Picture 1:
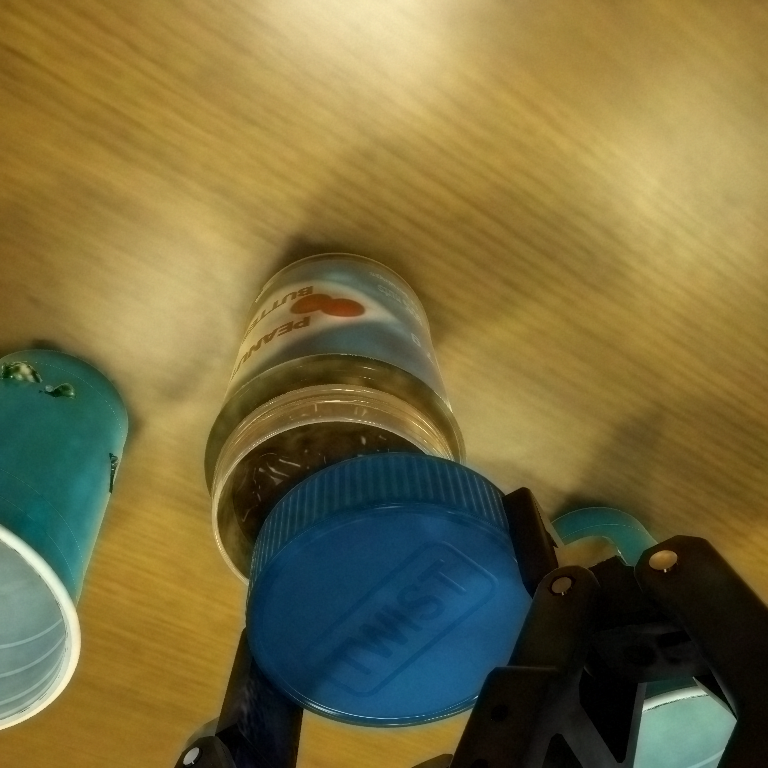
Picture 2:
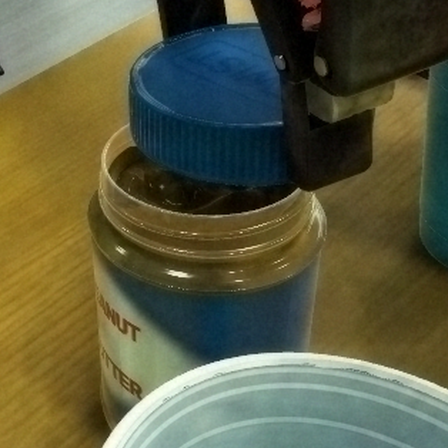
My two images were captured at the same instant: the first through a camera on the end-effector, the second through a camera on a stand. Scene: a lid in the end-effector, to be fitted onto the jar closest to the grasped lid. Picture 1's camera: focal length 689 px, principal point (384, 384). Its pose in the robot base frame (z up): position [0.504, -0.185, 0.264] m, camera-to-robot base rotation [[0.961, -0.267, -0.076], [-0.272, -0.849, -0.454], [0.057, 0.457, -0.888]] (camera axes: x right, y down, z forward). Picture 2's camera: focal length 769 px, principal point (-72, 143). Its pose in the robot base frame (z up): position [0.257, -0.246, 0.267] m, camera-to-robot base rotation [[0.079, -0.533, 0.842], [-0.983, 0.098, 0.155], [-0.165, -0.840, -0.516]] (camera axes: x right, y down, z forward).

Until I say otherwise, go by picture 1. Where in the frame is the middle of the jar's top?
(336, 524)

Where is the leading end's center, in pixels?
(392, 570)

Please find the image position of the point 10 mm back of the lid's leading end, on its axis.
(395, 597)

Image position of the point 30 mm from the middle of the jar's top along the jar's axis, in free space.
(336, 611)

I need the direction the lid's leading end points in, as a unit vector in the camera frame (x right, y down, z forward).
[-0.06, -0.44, 0.90]

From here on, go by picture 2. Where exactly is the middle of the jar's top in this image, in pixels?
(202, 156)

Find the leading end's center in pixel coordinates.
(244, 122)

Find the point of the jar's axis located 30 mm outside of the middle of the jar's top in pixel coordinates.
(204, 73)

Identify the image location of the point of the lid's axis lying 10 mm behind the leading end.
(245, 95)

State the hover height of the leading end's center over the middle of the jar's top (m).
0.0048 m

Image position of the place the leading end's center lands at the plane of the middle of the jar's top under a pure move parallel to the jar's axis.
(244, 134)

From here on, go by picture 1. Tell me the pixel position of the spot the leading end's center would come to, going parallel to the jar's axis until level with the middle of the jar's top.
(391, 557)

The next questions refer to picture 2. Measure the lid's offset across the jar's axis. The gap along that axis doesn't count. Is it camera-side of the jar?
No.

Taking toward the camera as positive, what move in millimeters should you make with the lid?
13.8 mm

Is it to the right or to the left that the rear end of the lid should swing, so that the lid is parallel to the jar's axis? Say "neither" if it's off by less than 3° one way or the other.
neither

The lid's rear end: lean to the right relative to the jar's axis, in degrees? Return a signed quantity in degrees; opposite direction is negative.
-1

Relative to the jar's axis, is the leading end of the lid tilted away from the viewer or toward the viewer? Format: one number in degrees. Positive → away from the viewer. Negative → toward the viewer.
0
